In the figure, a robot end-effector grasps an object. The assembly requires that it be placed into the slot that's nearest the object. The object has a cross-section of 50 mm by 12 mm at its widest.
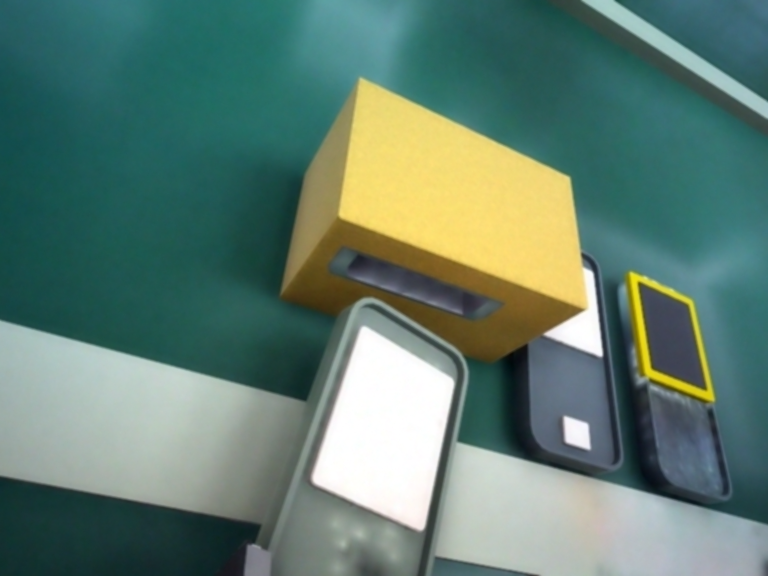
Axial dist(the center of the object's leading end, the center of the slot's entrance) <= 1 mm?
no
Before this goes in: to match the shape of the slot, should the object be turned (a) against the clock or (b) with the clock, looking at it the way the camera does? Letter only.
a
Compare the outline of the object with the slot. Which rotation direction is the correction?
Counterclockwise
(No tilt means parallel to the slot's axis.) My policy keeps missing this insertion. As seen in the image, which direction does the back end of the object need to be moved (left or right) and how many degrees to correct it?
Right, 10 degrees
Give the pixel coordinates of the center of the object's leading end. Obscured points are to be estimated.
(408, 329)
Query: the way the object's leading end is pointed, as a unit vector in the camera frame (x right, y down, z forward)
[0.25, -0.80, 0.54]
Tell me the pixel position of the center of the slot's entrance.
(416, 287)
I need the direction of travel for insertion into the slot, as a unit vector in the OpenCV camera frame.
[0.08, -0.85, 0.53]
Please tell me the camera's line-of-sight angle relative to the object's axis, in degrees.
60°
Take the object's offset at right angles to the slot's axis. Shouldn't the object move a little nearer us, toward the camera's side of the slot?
Yes
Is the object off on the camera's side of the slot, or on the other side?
the other side
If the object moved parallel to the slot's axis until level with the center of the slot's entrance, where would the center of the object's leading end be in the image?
(410, 292)
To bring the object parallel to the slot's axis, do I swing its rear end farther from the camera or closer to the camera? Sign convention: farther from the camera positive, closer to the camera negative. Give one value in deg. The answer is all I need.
2
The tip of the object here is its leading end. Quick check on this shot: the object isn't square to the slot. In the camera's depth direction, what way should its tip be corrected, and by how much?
Toward the camera, 2°
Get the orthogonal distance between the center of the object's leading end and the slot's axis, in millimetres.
4.0 mm
